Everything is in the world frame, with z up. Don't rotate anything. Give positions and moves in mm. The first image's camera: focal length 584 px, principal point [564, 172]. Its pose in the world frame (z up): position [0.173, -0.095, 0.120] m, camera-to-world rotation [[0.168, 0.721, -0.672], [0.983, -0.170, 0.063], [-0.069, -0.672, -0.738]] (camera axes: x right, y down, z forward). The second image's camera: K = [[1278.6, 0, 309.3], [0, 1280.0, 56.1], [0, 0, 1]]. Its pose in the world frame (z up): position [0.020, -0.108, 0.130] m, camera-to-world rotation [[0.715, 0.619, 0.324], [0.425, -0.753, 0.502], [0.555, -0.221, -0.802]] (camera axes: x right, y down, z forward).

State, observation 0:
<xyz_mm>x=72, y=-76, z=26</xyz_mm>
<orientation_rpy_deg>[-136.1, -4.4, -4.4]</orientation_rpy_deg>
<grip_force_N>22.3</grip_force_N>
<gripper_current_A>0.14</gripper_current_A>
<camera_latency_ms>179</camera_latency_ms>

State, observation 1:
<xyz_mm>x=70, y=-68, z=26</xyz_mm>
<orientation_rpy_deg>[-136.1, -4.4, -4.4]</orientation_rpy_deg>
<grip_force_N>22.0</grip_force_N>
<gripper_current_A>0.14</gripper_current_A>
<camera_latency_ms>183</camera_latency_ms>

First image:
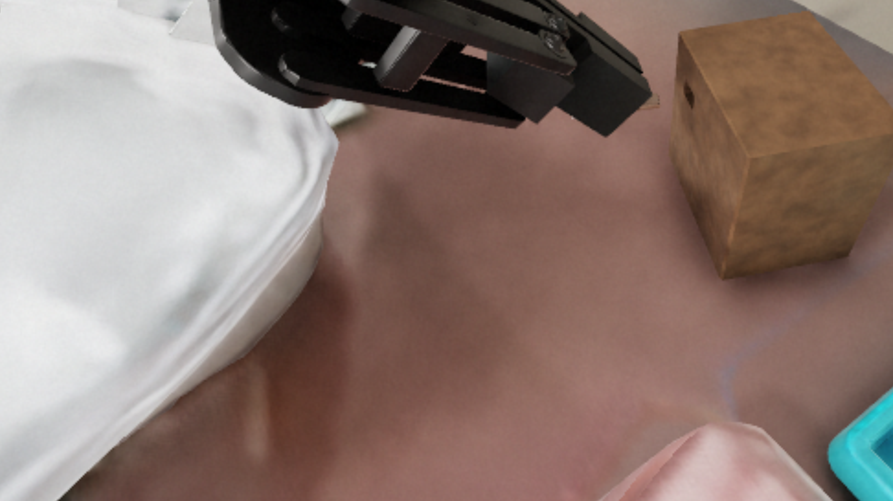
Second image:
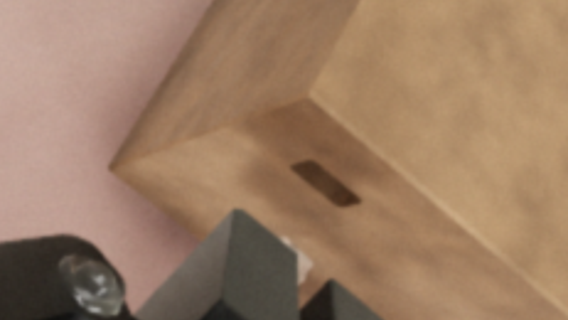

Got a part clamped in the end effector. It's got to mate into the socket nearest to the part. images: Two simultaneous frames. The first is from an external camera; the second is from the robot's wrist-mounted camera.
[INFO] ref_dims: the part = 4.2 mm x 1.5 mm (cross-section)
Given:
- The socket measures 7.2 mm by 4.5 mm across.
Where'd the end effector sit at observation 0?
x=72, y=-76, z=26

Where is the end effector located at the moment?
x=70, y=-68, z=26

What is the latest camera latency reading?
183 ms

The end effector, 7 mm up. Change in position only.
x=0, y=0, z=7
